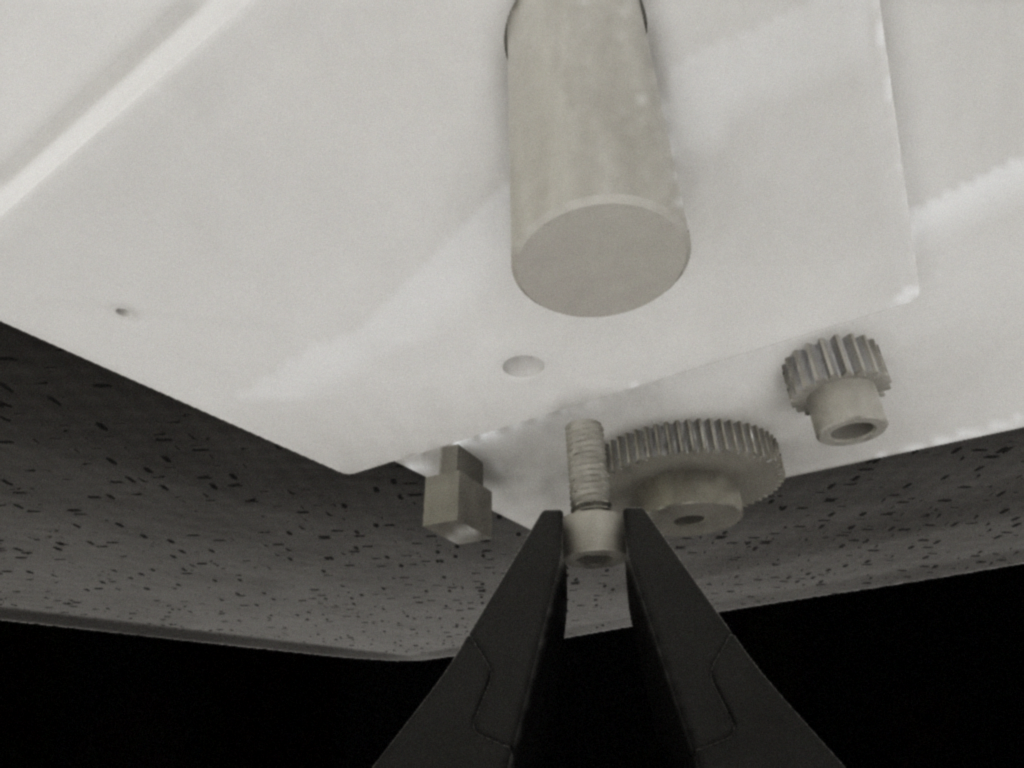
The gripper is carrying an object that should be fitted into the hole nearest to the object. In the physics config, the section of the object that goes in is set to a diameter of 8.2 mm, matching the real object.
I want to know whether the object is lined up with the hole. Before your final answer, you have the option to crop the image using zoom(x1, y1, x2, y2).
zoom(440, 290, 710, 560)
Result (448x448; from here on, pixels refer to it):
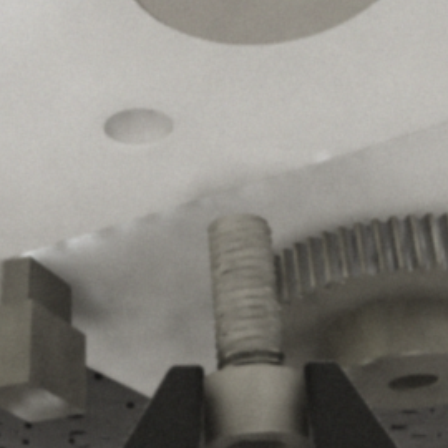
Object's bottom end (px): (239, 227)
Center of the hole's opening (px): (138, 128)
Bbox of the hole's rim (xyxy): [104, 109, 173, 146]
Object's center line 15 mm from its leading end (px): (248, 338)
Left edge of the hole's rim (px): (104, 130)
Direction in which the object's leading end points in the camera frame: [-0.02, -0.86, 0.51]
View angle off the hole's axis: 58 degrees
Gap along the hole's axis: 0.013 m
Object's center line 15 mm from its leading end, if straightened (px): (248, 338)
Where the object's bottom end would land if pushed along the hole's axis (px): (232, 145)
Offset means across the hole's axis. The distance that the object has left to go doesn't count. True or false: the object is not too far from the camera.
False
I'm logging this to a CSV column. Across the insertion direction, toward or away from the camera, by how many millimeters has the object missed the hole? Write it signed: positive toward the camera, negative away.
-5
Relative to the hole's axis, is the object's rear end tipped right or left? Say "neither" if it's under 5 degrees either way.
neither
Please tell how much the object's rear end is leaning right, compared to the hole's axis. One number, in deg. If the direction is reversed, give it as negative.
0
